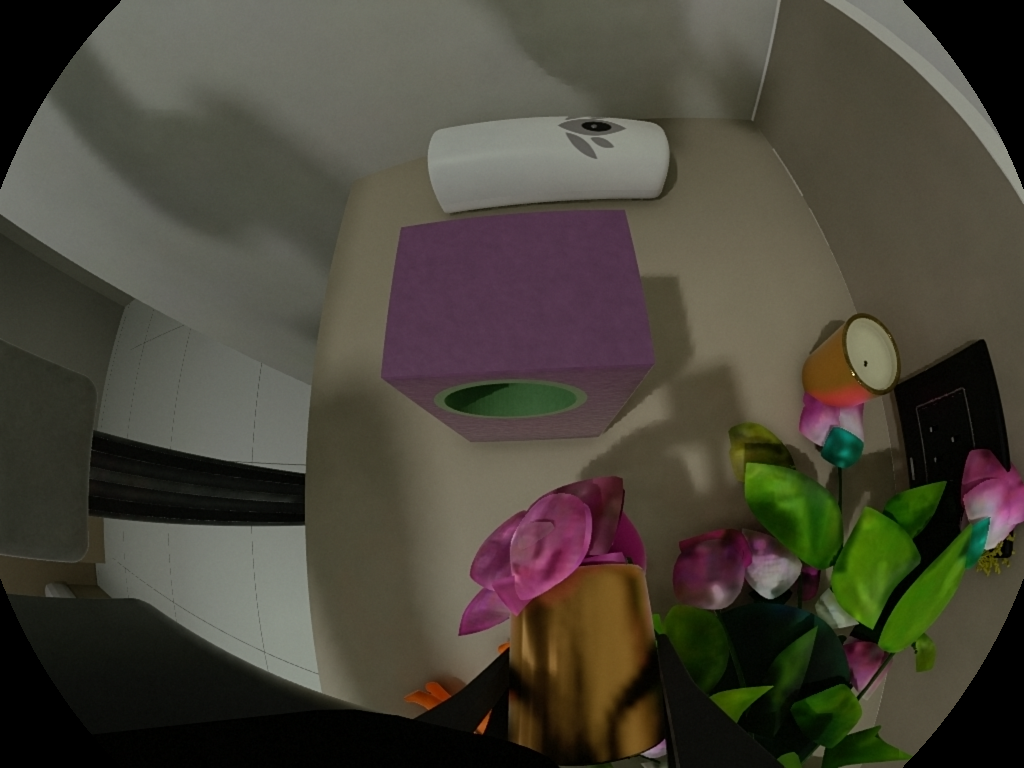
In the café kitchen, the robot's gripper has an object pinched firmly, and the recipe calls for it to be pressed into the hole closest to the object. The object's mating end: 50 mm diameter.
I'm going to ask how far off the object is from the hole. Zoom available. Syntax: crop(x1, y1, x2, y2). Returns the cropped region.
crop(280, 148, 900, 768)
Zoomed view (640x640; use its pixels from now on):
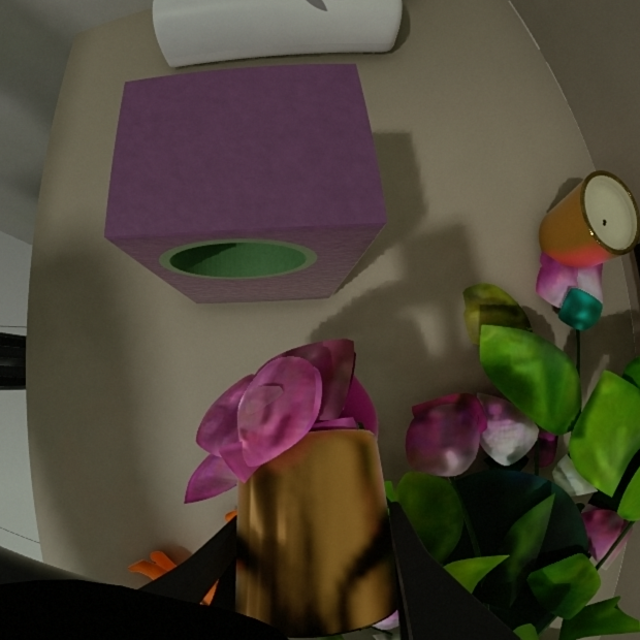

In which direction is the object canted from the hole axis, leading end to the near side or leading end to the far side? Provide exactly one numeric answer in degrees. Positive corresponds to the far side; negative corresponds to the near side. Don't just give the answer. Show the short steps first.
If it were straight, the object would be seen about 102° from end-on
It's seen about 82° from end-on
Its rear end leans 102 - 82 = 20° to the near side, so its leading end points to the far side
Final answer: 20

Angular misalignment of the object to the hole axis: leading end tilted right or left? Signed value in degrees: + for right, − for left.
-2

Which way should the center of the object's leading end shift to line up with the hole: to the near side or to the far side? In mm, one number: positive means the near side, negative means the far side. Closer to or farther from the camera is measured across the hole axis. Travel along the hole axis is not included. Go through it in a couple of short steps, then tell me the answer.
Leading end at x=306, y=441, hole at x=238, y=262
Gap along the axis ≈ 65.4 mm
Pushed straight in, it lands at x=299, y=257
Its miss has a component of 2.8 px to the near side
Scale that way ≈ 0.68 px/mm
Offset = 2.8 / 0.68 = 4.1 mm
Final answer: -4.1

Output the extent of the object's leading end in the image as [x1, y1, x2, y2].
[239, 427, 373, 450]

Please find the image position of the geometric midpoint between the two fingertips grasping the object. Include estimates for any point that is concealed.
x=317, y=521

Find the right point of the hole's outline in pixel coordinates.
x=306, y=260

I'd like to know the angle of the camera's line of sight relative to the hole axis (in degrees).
76°

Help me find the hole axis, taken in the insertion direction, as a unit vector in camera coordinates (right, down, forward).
[-0.02, -0.96, 0.29]

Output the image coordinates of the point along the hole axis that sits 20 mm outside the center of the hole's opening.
x=239, y=316

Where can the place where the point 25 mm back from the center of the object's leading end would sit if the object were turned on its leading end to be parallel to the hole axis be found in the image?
x=307, y=506

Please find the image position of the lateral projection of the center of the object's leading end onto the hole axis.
x=241, y=440
